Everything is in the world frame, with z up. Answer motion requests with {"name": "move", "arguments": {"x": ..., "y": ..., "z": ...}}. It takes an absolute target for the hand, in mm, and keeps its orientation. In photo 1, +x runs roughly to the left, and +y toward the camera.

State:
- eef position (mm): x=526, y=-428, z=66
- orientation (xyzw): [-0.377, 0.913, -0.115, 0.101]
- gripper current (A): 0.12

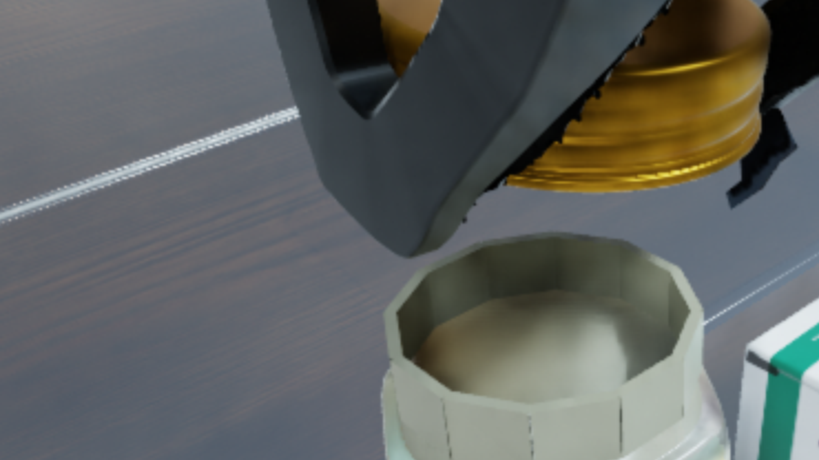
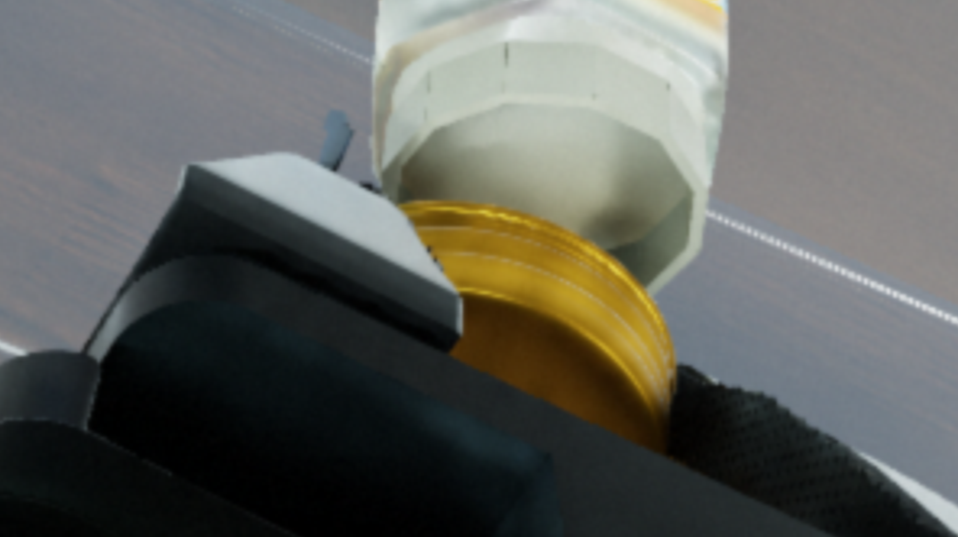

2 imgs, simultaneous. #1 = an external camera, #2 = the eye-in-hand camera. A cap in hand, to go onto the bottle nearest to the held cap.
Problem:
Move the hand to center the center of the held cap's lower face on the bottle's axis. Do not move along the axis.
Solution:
{"name": "move", "arguments": {"x": 529, "y": -422, "z": 66}}

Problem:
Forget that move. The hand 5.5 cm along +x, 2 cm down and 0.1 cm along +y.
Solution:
{"name": "move", "arguments": {"x": 581, "y": -427, "z": 46}}
